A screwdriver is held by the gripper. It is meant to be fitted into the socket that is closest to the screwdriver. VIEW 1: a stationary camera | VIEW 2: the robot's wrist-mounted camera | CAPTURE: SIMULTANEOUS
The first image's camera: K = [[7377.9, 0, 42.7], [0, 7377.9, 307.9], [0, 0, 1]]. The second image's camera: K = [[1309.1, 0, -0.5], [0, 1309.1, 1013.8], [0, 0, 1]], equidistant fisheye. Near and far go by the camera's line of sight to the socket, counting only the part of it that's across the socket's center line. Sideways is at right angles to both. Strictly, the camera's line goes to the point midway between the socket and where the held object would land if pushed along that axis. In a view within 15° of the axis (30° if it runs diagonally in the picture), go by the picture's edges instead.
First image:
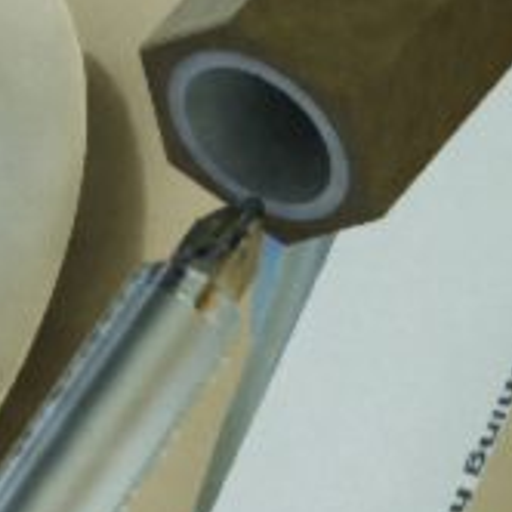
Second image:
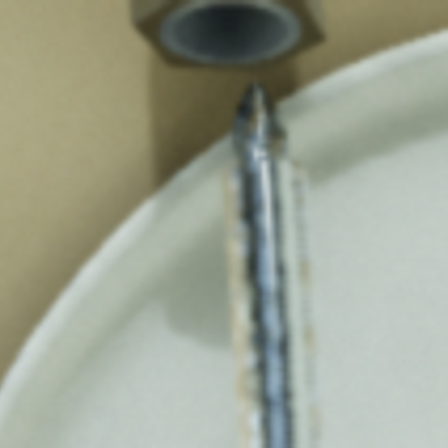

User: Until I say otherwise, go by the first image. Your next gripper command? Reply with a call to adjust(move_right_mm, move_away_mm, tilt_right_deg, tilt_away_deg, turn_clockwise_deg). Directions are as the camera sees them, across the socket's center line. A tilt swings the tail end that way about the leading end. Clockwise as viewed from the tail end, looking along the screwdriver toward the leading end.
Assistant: adjust(-3.1, 2.0, -6, 0, 0)
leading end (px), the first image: (258, 199)
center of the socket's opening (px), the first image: (257, 135)
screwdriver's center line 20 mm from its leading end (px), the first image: (131, 388)
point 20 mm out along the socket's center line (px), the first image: (109, 304)
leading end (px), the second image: (255, 83)
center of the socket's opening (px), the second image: (230, 31)
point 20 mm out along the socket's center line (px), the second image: (242, 181)
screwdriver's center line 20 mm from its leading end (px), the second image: (268, 242)
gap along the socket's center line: 0.6 cm
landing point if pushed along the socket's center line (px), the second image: (251, 43)
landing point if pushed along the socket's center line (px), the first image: (299, 152)
